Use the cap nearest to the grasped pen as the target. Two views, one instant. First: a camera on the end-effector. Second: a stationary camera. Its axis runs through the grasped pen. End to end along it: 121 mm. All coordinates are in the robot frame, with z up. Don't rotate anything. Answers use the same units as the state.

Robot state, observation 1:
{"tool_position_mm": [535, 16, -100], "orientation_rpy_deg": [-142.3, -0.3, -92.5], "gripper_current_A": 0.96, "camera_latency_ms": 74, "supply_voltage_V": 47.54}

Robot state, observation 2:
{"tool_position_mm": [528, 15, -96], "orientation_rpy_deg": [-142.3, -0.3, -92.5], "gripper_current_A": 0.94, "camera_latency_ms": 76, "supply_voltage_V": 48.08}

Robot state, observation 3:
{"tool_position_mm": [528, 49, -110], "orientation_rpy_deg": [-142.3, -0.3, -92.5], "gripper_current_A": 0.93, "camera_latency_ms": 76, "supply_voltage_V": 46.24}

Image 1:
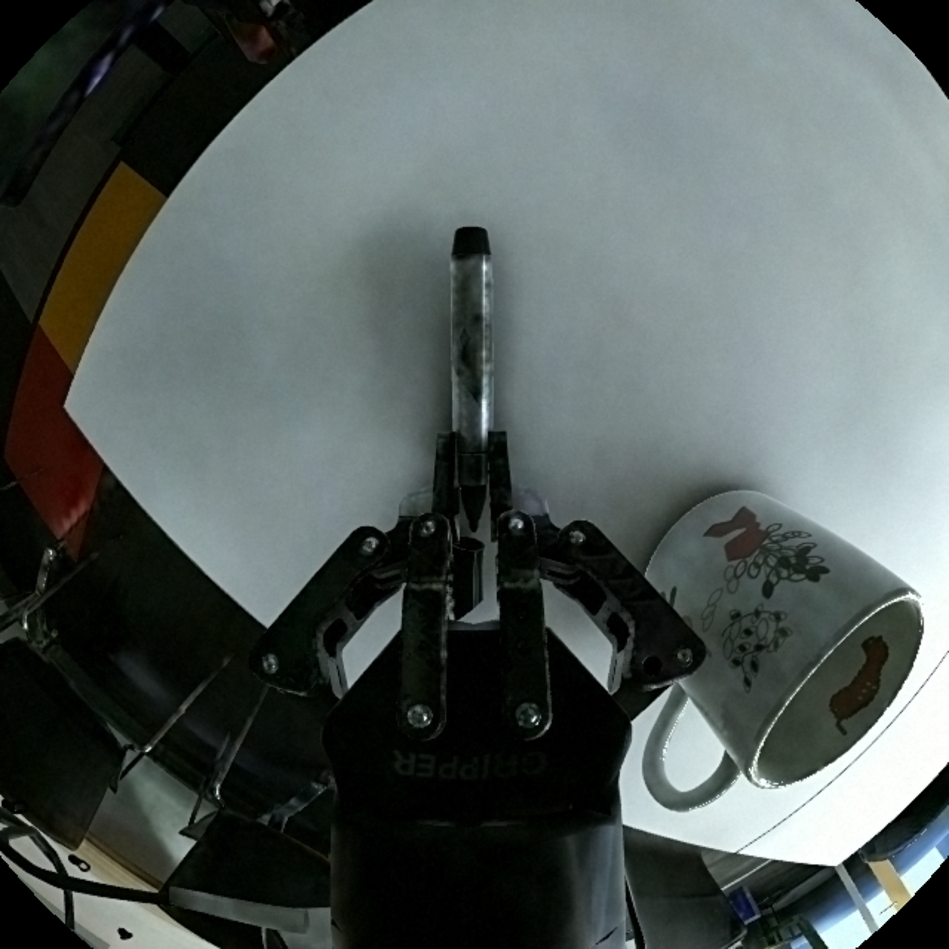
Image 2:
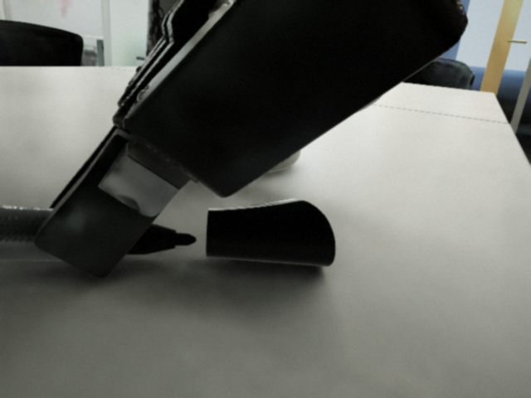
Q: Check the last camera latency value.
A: 76 ms
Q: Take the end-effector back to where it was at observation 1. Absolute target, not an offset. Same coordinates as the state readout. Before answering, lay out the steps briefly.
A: Now at [528, 49, -110]
Move by [7, -33, 10]
x: 528 + 7 = 535
y: 49 - 33 = 16
z: -110 + 10 = -100
Final answer: [535, 16, -100]
